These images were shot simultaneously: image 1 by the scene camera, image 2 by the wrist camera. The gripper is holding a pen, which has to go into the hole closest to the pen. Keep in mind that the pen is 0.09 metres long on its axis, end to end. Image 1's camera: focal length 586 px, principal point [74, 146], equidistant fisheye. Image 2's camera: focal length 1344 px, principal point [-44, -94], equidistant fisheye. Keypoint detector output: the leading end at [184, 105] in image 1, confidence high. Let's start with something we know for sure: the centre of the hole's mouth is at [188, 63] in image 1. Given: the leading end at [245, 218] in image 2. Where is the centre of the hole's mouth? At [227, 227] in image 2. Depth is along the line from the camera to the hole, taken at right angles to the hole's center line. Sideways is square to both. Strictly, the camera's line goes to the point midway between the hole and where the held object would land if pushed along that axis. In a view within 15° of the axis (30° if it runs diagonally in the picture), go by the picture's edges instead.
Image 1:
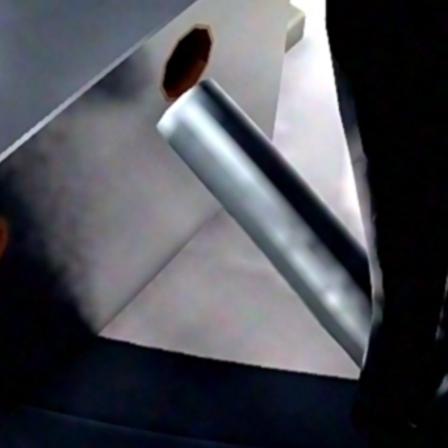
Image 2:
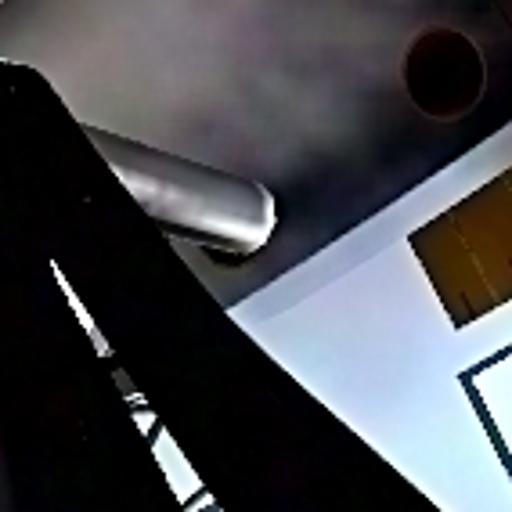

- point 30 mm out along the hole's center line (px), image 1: [381, 174]
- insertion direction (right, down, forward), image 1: [-0.69, -0.49, 0.54]
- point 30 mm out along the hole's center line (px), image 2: [75, 271]
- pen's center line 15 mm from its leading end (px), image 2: [168, 195]
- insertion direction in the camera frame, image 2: [0.74, 0.00, 0.67]
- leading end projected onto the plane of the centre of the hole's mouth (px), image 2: [269, 211]
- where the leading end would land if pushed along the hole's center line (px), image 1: [153, 86]
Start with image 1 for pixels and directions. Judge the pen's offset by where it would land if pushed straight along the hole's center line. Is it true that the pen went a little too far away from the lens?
No
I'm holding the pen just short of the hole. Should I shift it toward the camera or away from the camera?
I should shift it away from the camera.
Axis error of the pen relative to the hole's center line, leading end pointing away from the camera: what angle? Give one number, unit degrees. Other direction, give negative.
-11
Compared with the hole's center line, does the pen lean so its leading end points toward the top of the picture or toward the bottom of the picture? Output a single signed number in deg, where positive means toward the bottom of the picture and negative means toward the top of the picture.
-17
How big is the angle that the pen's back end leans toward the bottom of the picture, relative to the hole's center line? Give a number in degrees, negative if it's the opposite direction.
17
